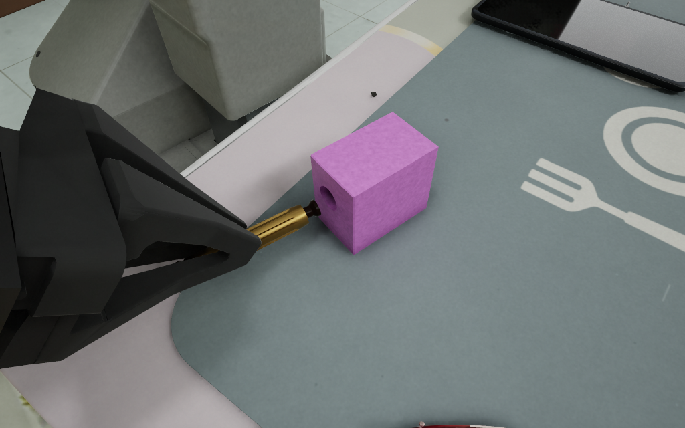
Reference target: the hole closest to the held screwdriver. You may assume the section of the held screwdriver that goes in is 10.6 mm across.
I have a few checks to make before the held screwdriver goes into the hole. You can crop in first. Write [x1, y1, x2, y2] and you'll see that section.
[230, 140, 360, 270]
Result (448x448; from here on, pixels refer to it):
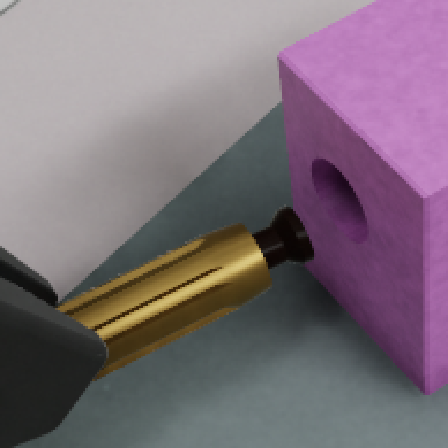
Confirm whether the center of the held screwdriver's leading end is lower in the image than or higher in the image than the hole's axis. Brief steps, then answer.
Leading end at [301, 231], hole at [339, 200]
Gap along the axis ≈ 6.1 mm
Pushed straight in, it lands at [339, 210]
Its miss has a component of 8.0 px down in the image
Scale that way ≈ 7.57 px/mm
Offset = 8.0 / 7.57 = 1.1 mm
Answer: Lower
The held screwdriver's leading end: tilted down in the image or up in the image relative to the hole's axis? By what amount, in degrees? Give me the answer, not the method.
Down, 4°
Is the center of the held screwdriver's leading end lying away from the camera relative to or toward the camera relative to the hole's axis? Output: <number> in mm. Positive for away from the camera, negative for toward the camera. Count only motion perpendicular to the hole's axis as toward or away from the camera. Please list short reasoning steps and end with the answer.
Leading end at [301, 231], hole at [339, 200]
Gap along the axis ≈ 6.1 mm
Pushed straight in, it lands at [339, 210]
Its miss has a component of 4.7 px away from the camera
Scale that way ≈ 2.66 px/mm
Offset = 4.7 / 2.66 = 1.8 mm
Answer: 1.8
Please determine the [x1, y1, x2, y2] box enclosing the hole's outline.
[311, 157, 368, 243]
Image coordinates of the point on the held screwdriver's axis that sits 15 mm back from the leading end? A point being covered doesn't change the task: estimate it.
[199, 282]
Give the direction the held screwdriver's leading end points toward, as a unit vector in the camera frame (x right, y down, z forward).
[0.86, -0.44, 0.27]
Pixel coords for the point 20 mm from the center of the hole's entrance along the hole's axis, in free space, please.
[211, 274]
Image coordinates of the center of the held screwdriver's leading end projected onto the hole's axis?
[301, 222]
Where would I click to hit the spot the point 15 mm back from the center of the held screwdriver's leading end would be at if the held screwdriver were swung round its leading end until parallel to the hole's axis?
[205, 287]
